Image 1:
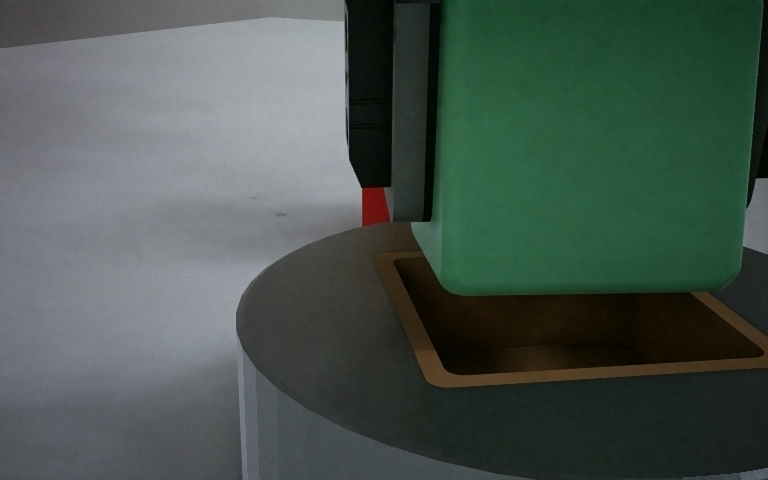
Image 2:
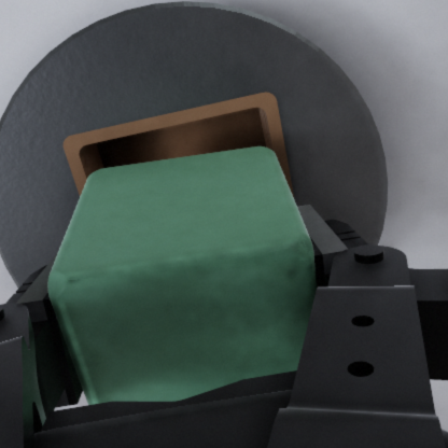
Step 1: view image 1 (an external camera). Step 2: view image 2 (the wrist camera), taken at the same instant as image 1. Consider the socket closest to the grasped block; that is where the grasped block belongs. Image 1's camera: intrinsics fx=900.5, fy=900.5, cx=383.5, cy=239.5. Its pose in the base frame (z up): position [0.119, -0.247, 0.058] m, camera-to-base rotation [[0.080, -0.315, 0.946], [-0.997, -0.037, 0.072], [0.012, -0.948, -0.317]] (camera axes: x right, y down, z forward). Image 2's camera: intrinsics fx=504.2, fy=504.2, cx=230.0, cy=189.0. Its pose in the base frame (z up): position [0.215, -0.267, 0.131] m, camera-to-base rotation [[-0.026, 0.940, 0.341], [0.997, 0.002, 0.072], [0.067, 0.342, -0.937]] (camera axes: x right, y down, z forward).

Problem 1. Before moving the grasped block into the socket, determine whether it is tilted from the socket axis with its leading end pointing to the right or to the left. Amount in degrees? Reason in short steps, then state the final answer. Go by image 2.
Leading end at [194, 233]
30 mm back along its center line: [197, 303]
If it were straight, that would be at [194, 290]
The difference has a component of 2.5 px to the right
At about 4.49 px/mm, that's 2.5 / 4.49 = 0.6 mm
Its rear end leans asin(0.6 / 30) = 1° that way, so its leading end points to the left
Answer: 1 deg left
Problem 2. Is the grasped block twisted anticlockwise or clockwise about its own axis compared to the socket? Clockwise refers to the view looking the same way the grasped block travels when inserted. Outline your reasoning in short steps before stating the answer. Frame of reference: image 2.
Across its leading end, its midline runs from [109, 245] to [278, 221]
Matched to the socket, that would run from [111, 251] to [277, 215]
So it's rolled about 5° clockwise
Answer: clockwise
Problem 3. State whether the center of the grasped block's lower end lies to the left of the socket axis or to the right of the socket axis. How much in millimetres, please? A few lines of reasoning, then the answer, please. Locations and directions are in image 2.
Leading end at [194, 233], socket at [192, 213]
Gap along the axis ≈ 6.2 mm
Pushed straight in, it lands at [194, 224]
Its miss has a component of 1.7 px to the right
Scale that way ≈ 3.48 px/mm
Offset = 1.7 / 3.48 = 0.5 mm
Answer: 0.5 mm right
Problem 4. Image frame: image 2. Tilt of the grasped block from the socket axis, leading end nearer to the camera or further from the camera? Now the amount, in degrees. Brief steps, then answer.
If it were straight, the grasped block would be seen about 25° from end-on
It's seen about 32° from end-on
Its rear end leans 32 - 25 = 7° further from the camera, so its leading end points nearer to the camera
Answer: 7 deg nearer
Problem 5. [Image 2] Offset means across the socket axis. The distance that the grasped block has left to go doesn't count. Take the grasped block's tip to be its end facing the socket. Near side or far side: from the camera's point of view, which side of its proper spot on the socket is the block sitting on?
Far side
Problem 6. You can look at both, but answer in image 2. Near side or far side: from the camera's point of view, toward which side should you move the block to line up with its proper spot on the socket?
Near side
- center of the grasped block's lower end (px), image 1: [555, 262]
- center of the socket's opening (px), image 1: [557, 301]
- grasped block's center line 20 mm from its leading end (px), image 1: [559, 151]
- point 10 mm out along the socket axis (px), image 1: [561, 248]
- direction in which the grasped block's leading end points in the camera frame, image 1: [0.00, 0.98, 0.20]
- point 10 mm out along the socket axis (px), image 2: [192, 228]
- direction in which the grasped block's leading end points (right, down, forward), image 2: [-0.08, -0.45, 0.89]
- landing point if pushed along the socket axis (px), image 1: [552, 294]
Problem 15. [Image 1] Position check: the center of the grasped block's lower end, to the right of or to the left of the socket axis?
left
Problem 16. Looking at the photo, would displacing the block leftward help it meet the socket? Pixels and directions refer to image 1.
No
